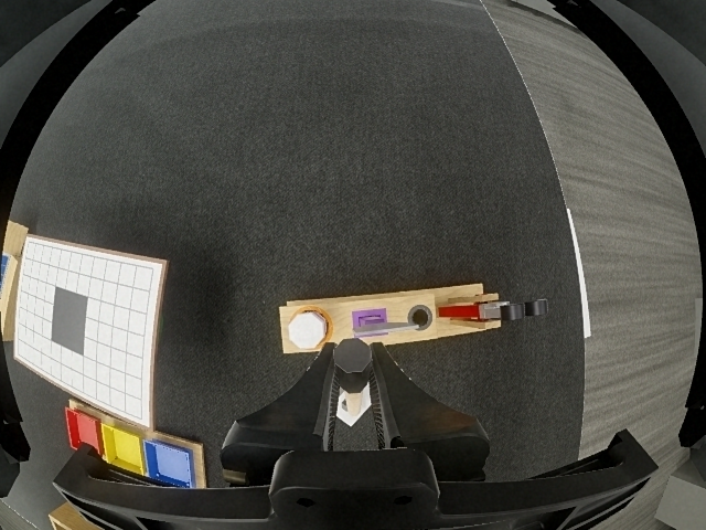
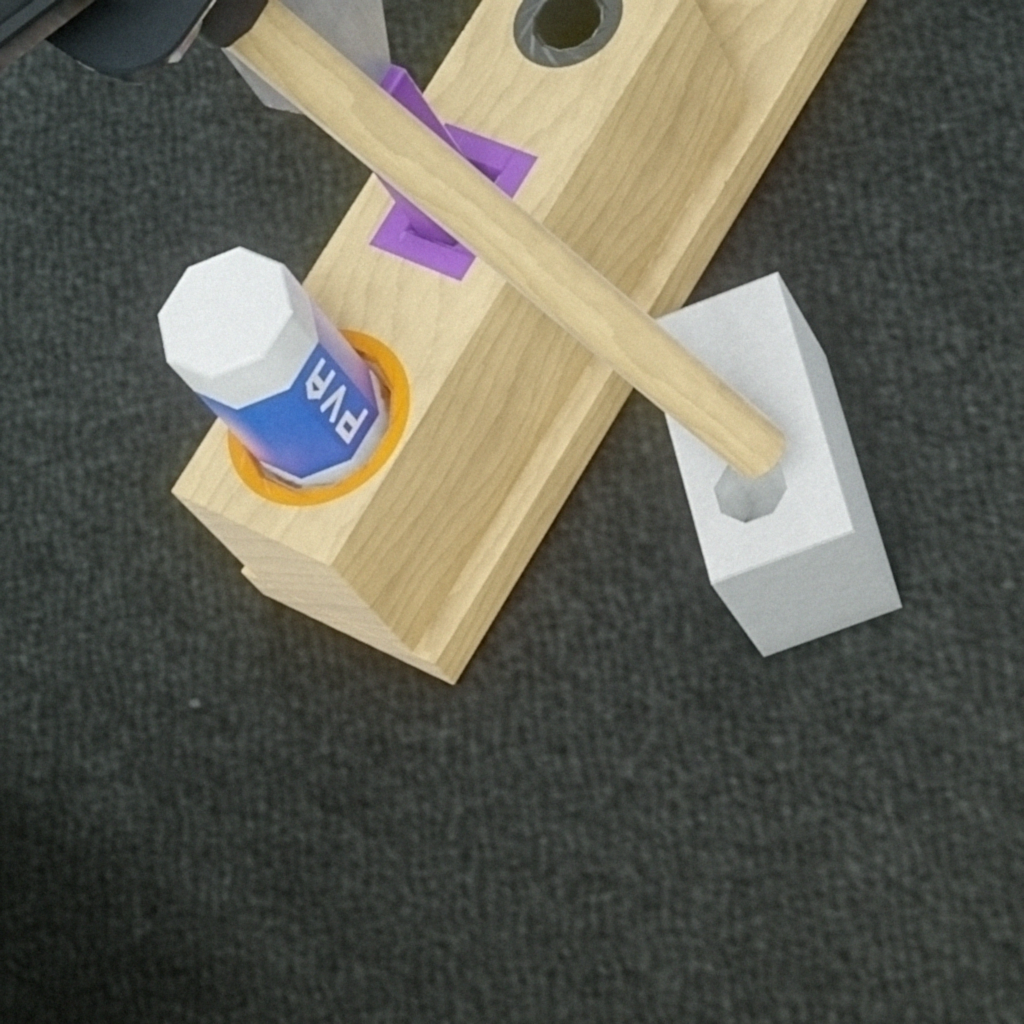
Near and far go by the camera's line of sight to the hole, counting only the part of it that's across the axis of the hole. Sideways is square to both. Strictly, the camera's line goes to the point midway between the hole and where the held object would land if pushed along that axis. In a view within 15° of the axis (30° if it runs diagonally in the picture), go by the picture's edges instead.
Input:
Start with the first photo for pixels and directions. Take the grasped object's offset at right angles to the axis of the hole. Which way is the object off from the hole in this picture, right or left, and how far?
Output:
Right, 4 mm
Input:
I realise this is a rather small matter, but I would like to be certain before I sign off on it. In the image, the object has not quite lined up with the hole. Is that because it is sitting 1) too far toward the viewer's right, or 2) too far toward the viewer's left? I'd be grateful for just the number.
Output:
1
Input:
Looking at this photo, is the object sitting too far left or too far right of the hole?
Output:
It's sitting too far right.
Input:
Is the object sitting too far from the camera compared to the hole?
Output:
Yes
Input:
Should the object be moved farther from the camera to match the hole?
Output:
No
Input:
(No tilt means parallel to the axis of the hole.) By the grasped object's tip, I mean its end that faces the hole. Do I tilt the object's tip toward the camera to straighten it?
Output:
Yes.
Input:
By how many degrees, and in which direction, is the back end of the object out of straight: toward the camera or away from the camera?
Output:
26°, toward the camera
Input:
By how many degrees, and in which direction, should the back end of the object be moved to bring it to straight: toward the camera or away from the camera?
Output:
26°, away from the camera
